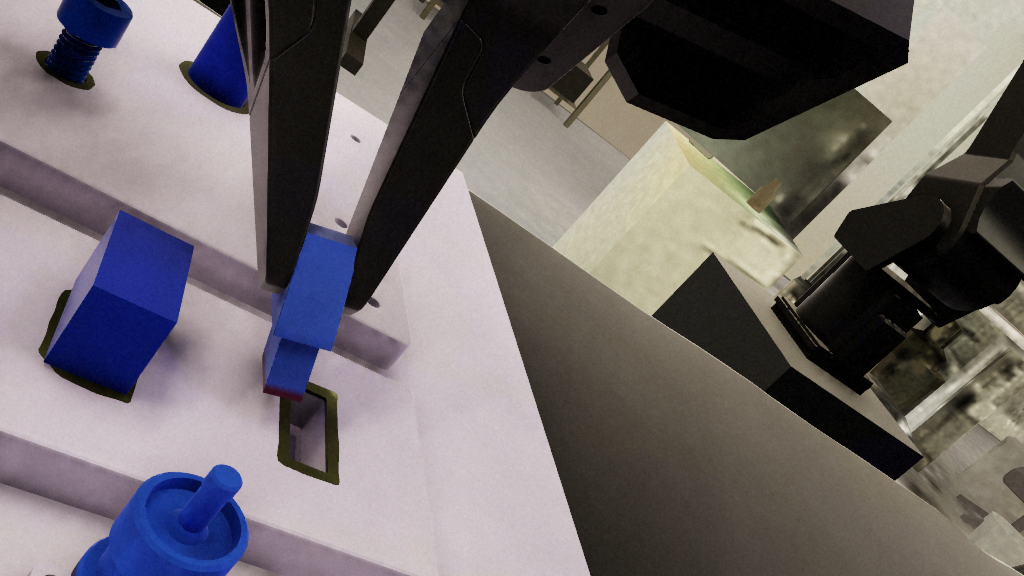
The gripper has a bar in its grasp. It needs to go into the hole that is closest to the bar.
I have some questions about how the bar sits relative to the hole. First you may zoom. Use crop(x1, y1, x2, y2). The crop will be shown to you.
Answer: crop(150, 130, 510, 490)
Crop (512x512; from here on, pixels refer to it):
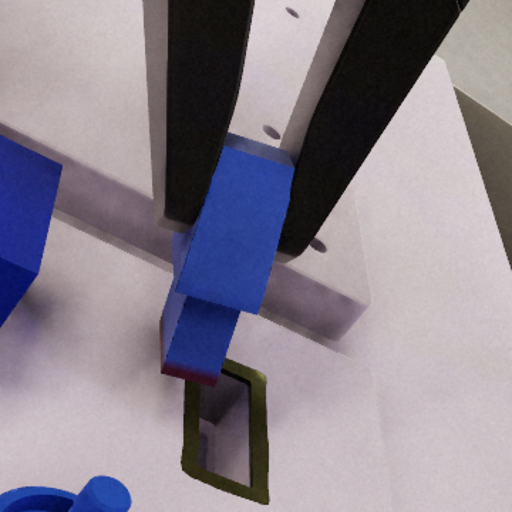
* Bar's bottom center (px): (185, 352)
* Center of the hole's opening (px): (226, 421)
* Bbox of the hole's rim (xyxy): [197, 358, 253, 489]
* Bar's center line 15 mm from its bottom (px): (226, 237)
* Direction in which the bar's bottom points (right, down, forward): [-0.36, 0.92, 0.16]
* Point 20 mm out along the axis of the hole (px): (319, 308)
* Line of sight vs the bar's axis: 71 deg
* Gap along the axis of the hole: 3.9 mm
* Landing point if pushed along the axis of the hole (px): (168, 374)
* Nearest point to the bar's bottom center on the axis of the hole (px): (243, 399)
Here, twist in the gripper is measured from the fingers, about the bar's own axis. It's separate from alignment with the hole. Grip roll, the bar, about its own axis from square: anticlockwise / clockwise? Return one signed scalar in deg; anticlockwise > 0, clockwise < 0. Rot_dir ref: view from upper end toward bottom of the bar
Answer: 0
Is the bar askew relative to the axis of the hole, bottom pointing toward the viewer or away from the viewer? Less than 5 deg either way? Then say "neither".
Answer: Toward
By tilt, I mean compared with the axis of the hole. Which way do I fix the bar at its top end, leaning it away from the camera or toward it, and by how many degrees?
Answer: Toward the camera, 13°
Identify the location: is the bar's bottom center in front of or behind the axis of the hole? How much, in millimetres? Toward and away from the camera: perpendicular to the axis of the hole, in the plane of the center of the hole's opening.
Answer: 0.5 mm behind
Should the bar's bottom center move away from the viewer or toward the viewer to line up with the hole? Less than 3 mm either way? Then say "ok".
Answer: ok
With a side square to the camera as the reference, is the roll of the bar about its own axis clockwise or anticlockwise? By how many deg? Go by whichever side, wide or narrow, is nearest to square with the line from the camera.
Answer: 8 deg anticlockwise
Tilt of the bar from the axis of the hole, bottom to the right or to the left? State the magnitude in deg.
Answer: 18 deg right
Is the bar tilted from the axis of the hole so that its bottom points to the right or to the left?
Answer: Right
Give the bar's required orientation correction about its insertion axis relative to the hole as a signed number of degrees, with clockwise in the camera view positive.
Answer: -5°
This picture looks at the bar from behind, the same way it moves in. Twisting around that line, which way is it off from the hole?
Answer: Clockwise.
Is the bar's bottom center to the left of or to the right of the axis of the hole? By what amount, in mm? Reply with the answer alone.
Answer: 8.9 mm left
